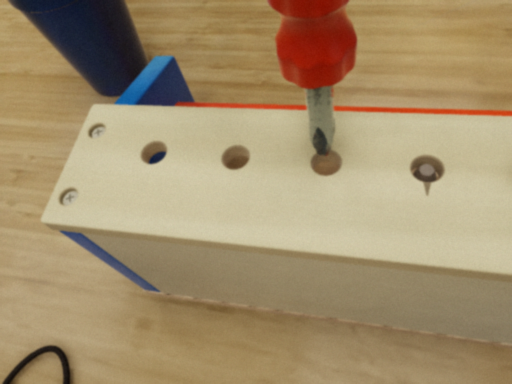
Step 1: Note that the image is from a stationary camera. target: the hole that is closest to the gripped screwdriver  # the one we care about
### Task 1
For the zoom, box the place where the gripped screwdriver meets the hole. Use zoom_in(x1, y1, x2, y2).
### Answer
zoom_in(270, 100, 370, 200)
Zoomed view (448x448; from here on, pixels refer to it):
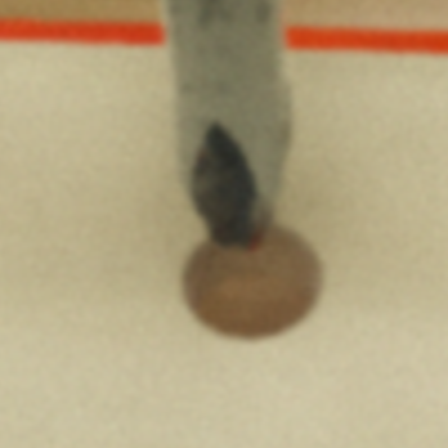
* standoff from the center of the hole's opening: 1 mm
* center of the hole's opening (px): [251, 280]
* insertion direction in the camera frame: [0.18, 0.48, 0.86]

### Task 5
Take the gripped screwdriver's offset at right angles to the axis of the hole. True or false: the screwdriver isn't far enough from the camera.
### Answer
False

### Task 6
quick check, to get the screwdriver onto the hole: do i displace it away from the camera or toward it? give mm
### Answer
toward the camera, 5 mm
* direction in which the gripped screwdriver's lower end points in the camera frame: [0.18, 0.49, 0.85]
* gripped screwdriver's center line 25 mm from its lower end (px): [227, 64]

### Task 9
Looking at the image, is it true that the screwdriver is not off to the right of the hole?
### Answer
Yes

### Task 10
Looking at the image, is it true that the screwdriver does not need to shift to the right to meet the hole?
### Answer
No
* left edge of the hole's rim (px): [187, 285]
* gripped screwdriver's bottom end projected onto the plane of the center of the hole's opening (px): [241, 240]
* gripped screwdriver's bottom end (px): [240, 233]
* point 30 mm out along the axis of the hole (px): [239, 81]
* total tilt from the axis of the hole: 1°
